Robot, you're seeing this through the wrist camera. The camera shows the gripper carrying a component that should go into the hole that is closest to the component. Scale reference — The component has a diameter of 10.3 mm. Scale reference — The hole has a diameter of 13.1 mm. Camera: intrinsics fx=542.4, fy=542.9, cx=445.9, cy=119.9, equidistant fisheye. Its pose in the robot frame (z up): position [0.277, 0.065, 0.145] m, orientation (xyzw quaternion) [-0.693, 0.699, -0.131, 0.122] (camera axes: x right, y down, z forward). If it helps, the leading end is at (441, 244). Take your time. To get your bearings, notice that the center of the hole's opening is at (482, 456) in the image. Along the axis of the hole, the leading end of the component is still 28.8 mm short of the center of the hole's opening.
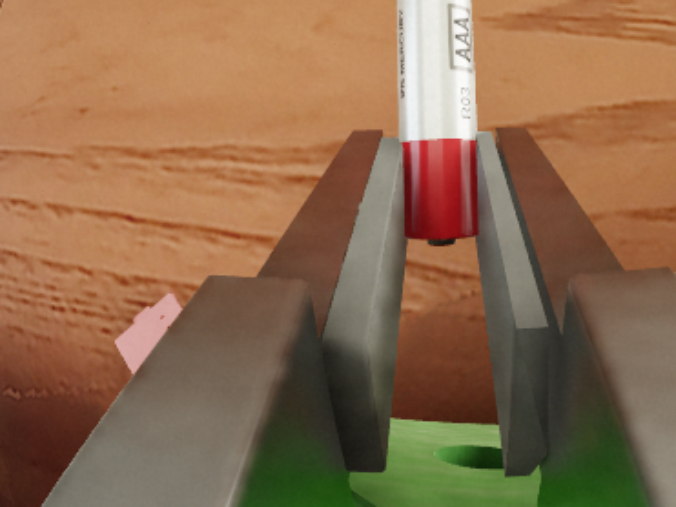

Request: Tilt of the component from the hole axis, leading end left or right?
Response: Right
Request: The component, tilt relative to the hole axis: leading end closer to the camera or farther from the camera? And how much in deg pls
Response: 13° farther
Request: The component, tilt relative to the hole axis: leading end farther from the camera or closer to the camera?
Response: Farther
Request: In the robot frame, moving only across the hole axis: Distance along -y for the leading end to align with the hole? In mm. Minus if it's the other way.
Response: 8.1
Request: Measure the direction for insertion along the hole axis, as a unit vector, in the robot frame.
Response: [-1.00, 0.10, 0.00]
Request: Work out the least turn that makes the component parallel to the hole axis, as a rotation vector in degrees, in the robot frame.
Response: [1, 13, -7]
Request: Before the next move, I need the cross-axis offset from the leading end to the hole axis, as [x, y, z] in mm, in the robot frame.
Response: [-0.8, -8.1, -5.1]
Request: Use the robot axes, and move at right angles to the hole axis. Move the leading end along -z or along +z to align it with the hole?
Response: -z
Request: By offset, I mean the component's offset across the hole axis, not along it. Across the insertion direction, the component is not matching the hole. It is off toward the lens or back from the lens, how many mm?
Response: Toward the lens, 5.5 mm.
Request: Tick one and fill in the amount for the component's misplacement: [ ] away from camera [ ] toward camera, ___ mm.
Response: Toward camera, 5.5 mm
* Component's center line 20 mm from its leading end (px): (436, 93)
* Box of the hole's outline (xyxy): [434, 445, 530, 469]
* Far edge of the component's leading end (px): (442, 241)
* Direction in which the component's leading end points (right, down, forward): [0.03, 0.99, -0.13]
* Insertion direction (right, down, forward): [-0.09, 0.93, -0.35]
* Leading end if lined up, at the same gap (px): (499, 254)
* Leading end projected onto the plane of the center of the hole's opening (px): (420, 461)
